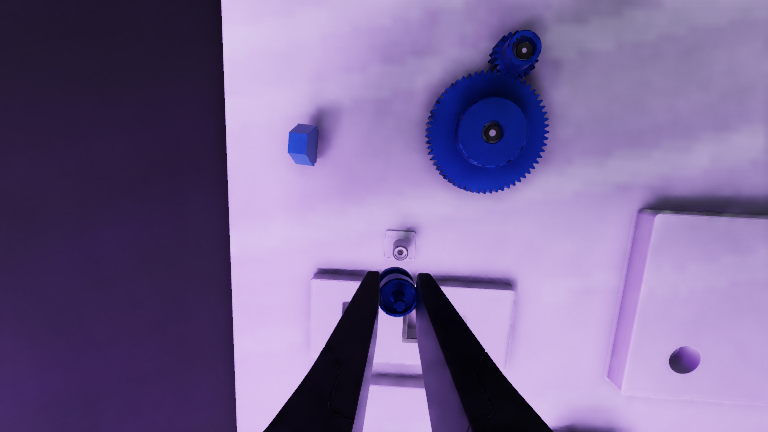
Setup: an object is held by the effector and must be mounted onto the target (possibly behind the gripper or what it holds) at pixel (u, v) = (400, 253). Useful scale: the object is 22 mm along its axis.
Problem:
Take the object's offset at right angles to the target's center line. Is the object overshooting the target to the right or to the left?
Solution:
left

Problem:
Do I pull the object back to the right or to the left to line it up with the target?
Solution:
right

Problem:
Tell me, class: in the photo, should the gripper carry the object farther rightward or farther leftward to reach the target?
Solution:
It should carry it farther rightward.

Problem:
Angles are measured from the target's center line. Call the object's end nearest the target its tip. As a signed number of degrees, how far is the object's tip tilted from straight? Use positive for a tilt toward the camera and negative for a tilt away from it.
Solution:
-5°

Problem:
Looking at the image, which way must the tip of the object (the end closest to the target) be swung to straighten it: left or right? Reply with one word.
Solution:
right

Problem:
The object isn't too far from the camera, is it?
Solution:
No, it isn't.
